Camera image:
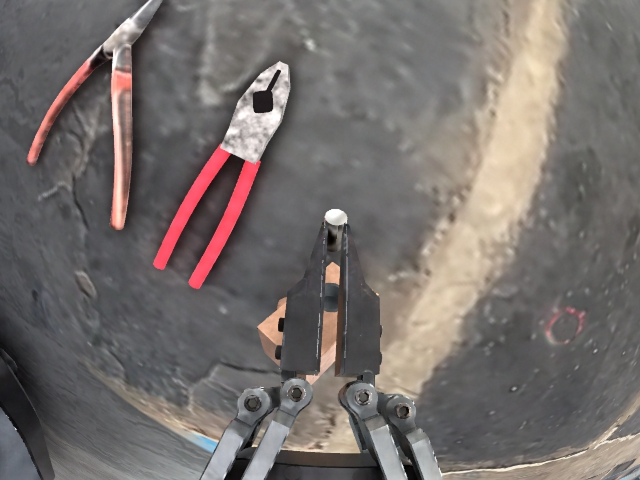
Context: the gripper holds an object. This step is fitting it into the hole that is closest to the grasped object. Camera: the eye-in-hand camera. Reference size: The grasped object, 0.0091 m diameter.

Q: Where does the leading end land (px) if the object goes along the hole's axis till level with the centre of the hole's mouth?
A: x=327, y=285
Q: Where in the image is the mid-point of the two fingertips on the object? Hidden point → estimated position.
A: x=335, y=221
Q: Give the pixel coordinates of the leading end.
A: x=332, y=244
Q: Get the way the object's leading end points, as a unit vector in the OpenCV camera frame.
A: [-0.05, 0.63, 0.78]
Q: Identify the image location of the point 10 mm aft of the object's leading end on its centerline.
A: x=334, y=229
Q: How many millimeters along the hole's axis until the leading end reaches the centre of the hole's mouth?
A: 33 mm
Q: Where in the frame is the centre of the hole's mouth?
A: x=331, y=297
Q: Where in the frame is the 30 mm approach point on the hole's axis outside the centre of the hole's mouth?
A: x=336, y=260
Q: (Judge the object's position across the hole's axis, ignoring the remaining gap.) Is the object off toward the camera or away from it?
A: away
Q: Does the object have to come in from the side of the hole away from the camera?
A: Yes
